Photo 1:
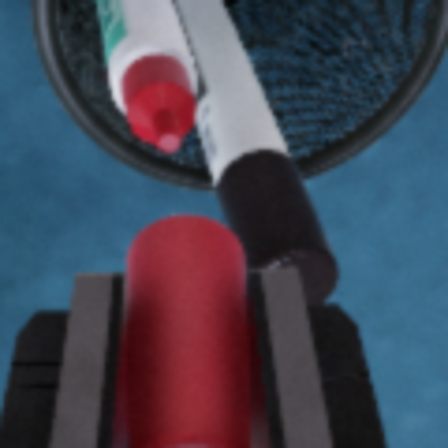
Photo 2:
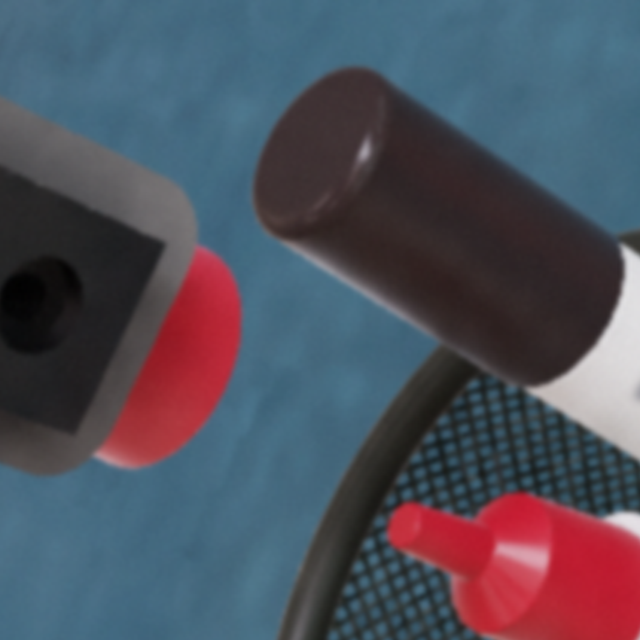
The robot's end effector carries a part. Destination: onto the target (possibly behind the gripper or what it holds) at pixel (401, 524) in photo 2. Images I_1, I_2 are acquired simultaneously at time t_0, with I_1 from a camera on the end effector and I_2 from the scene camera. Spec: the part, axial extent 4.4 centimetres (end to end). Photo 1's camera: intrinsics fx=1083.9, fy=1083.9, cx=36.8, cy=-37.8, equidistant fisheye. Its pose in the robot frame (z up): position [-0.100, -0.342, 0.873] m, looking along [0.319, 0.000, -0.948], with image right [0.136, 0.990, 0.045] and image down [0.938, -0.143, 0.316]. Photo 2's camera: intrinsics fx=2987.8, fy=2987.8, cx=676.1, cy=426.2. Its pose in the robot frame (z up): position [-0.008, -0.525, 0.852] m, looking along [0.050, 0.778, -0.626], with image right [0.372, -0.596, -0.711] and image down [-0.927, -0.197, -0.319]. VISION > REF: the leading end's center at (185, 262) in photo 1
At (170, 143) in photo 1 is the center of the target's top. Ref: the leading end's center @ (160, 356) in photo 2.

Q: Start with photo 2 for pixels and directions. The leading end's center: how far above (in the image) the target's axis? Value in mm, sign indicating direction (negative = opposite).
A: 5.2

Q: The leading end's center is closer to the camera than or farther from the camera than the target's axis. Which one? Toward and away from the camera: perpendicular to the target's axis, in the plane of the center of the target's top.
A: closer

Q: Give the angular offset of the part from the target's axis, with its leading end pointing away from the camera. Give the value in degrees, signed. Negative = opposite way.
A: 8

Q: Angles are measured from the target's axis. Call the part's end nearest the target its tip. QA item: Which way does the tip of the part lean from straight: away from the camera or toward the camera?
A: The tip leans 8° away from the camera.

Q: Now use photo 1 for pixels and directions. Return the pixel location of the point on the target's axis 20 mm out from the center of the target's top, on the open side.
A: (190, 204)

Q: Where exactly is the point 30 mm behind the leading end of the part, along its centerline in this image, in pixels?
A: (188, 401)

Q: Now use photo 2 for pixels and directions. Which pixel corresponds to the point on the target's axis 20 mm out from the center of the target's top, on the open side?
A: (202, 446)

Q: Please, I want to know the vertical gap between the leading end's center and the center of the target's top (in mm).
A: 27.7 mm

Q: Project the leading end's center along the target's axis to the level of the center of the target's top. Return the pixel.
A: (441, 471)

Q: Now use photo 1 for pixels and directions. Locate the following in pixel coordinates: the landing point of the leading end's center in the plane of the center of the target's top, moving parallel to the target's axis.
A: (158, 171)

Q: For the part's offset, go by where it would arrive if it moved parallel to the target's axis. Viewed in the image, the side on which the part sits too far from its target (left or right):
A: Left

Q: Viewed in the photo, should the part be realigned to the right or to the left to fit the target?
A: Right
